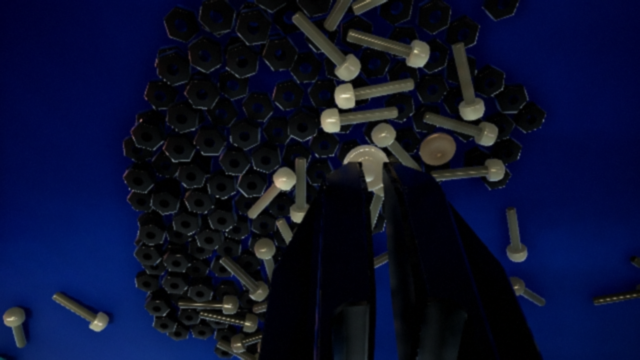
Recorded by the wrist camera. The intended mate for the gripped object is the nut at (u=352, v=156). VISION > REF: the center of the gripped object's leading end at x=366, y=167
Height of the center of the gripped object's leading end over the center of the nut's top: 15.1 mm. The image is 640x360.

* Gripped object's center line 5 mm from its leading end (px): x=367, y=173
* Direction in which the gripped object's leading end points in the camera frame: [0.02, -0.34, 0.94]
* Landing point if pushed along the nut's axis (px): x=359, y=140
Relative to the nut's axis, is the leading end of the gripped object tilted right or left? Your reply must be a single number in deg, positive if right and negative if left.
0.5
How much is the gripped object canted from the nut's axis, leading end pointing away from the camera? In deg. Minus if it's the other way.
12.5
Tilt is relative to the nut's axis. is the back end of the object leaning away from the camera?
no
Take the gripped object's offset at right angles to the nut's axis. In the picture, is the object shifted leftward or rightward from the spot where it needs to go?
It's shifted rightward.
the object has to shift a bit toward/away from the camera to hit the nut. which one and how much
away, 5 mm
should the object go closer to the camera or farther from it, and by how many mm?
farther from the camera, 5 mm
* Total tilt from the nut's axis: 12.5°
